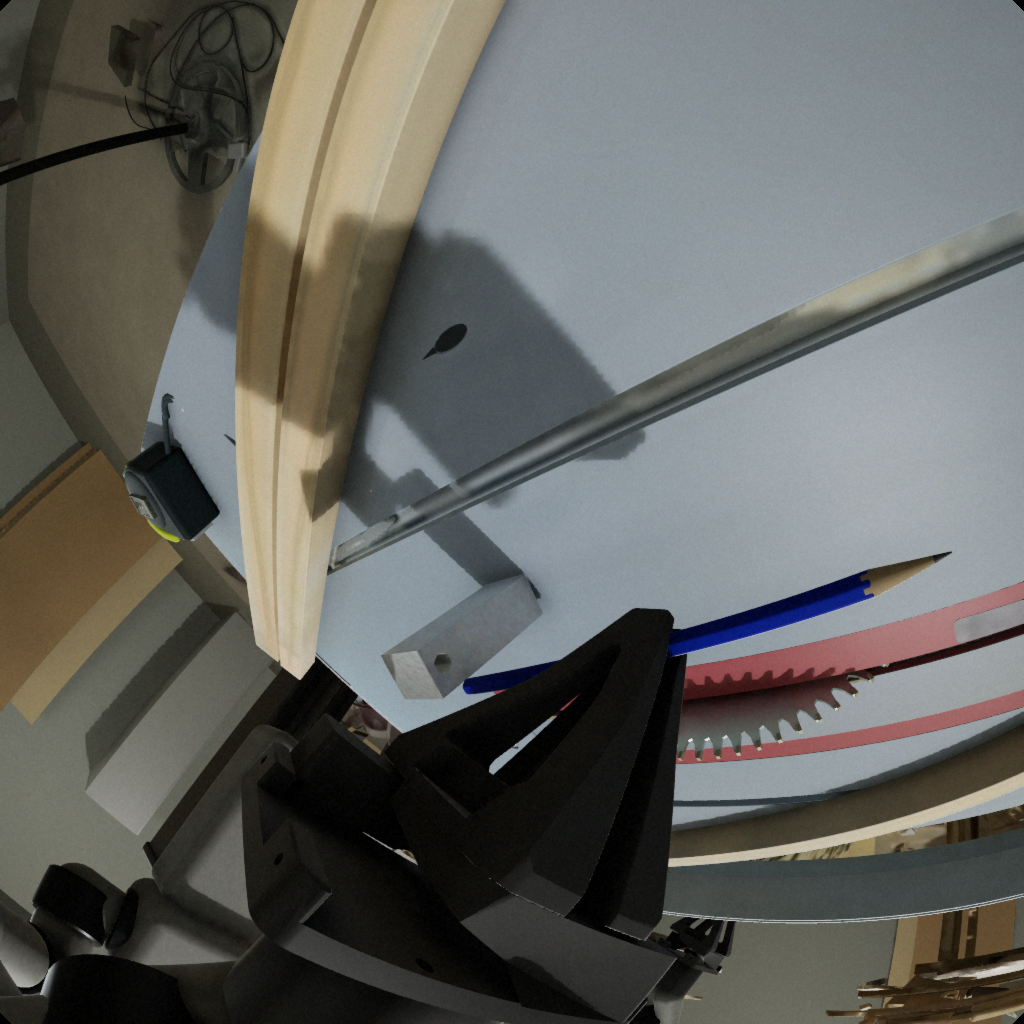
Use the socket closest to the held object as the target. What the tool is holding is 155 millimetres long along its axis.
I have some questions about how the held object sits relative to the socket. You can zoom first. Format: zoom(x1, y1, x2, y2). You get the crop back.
zoom(410, 640, 540, 770)
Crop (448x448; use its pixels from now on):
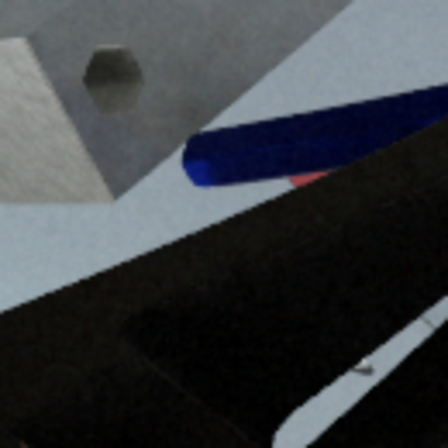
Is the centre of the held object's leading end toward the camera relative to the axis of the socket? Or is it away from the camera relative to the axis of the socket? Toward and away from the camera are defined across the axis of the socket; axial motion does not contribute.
away
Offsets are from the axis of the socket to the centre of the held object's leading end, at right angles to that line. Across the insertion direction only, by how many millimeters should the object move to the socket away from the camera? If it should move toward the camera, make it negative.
-4 mm
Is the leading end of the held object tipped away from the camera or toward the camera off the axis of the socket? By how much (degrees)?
away, 1°
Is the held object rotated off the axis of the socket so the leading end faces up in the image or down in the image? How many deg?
down, 4°
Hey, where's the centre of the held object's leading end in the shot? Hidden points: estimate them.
(197, 162)
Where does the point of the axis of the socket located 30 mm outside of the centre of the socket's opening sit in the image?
(305, 57)
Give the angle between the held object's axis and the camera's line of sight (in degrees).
39°
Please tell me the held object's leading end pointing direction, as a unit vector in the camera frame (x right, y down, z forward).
[-0.68, 0.36, 0.64]
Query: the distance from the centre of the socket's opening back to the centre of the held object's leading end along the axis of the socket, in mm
7 mm
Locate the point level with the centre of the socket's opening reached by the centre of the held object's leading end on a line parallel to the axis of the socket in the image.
(153, 164)
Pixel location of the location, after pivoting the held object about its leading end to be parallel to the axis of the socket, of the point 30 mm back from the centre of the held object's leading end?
(404, 148)
